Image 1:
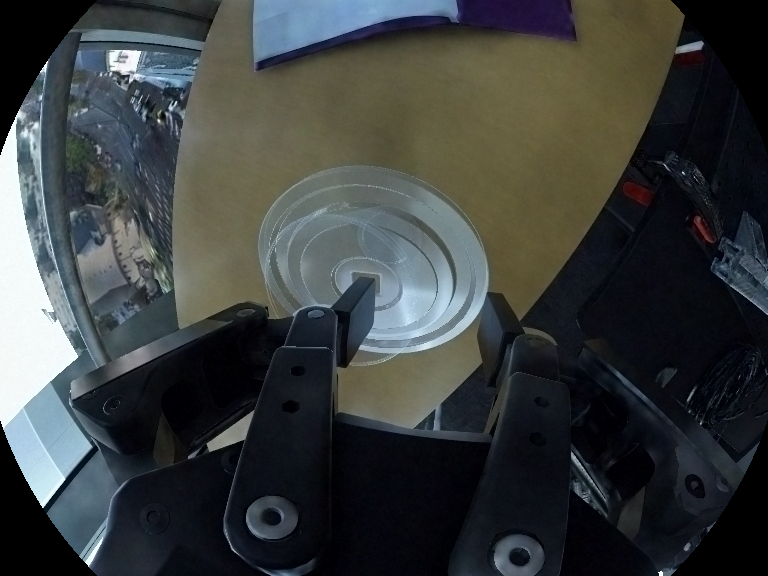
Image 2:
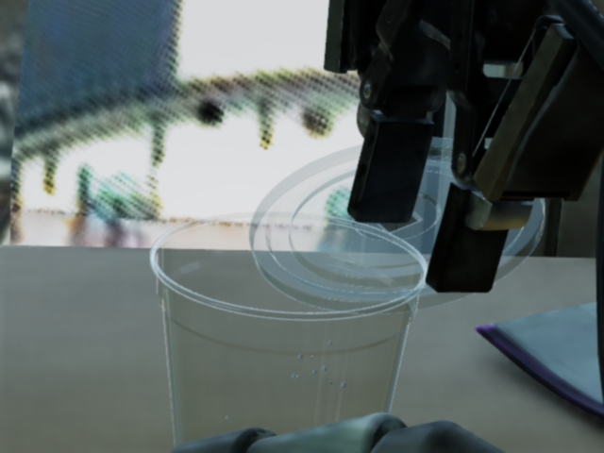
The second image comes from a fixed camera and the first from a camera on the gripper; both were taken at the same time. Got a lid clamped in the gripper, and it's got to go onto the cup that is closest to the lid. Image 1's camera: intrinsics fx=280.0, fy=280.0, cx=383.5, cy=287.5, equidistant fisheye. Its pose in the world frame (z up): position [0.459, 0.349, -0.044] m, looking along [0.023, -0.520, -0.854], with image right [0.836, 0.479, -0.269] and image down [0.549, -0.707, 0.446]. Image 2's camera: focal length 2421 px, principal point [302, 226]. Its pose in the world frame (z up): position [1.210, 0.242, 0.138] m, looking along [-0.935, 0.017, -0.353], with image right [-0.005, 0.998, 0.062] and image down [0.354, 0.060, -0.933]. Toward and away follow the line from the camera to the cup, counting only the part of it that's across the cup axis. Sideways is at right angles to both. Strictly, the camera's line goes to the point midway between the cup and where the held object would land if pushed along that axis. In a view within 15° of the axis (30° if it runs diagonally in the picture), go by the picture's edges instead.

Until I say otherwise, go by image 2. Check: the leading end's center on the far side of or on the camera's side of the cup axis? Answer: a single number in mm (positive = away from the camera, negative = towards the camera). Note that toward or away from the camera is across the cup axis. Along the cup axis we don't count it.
-9.5
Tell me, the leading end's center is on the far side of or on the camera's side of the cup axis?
Camera's side
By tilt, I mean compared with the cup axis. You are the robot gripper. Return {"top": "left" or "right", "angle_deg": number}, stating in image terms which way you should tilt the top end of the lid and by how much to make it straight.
{"top": "right", "angle_deg": 11}
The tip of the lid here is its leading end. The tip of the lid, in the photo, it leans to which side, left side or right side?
right
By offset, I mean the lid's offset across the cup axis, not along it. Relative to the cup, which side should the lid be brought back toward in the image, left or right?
Left
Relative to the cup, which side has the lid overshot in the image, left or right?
Right
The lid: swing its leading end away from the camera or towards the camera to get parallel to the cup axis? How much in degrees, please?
Towards, 13°
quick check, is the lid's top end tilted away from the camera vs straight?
no
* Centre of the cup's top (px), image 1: [333, 300]
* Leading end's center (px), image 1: [368, 278]
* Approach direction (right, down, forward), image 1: [0.27, -0.45, 0.85]
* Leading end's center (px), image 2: [397, 228]
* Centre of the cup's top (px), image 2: [289, 259]
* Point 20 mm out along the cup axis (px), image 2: [293, 204]
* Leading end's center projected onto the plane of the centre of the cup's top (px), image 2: [393, 277]
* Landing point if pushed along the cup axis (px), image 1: [380, 262]
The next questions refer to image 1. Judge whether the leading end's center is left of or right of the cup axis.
Right
